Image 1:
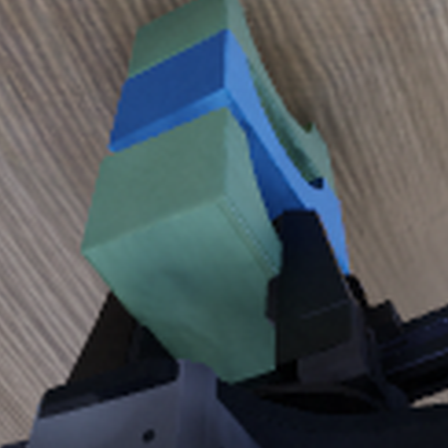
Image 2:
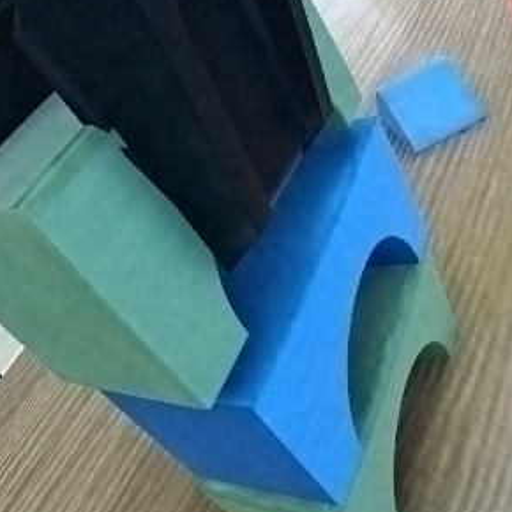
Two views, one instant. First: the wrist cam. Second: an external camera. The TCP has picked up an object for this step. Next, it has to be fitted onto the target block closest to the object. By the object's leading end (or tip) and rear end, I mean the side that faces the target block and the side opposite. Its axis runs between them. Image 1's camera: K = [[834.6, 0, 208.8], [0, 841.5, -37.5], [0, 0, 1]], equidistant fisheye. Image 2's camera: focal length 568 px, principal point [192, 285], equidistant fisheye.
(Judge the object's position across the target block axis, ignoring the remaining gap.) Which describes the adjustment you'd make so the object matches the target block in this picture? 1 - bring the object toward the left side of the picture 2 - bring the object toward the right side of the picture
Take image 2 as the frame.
2
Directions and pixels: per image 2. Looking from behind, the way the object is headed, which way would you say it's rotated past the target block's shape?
Clockwise.
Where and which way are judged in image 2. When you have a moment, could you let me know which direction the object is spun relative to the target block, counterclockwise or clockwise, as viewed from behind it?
Clockwise
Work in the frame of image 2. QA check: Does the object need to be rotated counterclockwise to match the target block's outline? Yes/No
Yes
